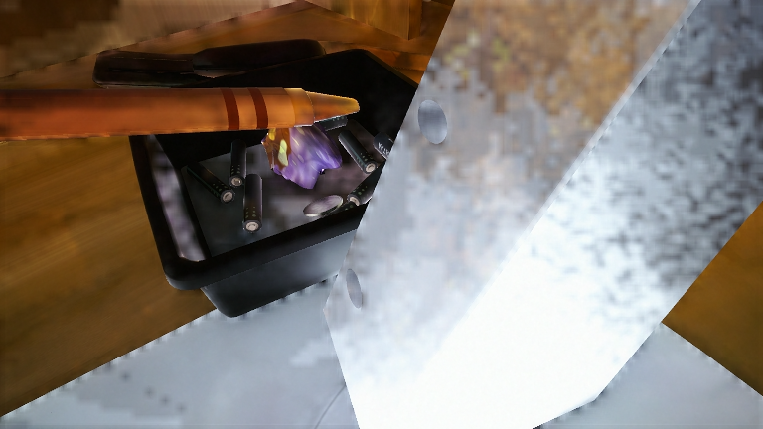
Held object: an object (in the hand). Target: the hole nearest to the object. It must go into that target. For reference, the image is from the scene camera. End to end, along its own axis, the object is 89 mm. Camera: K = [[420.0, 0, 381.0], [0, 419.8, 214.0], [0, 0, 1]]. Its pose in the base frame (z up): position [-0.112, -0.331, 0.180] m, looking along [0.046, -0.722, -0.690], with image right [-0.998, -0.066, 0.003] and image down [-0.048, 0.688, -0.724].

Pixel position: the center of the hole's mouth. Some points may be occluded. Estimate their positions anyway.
[431, 121]
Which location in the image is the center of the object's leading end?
[356, 105]
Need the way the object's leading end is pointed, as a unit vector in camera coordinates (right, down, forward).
[0.89, -0.14, 0.43]
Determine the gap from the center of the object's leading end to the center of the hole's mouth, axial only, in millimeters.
20 mm
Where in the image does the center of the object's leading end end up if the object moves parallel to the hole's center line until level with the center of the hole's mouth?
[433, 120]
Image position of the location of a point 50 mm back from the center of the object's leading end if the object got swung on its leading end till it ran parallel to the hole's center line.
[54, 45]
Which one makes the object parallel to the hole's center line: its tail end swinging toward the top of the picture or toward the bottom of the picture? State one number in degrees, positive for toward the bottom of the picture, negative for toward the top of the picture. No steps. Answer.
-11
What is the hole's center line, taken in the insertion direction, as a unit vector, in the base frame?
[-0.85, -0.37, -0.37]
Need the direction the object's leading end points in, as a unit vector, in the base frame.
[-0.86, -0.46, -0.20]
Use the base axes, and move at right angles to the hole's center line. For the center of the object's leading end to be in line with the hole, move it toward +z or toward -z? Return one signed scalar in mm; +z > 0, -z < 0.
0
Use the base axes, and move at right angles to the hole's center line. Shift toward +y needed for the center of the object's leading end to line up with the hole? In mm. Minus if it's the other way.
0
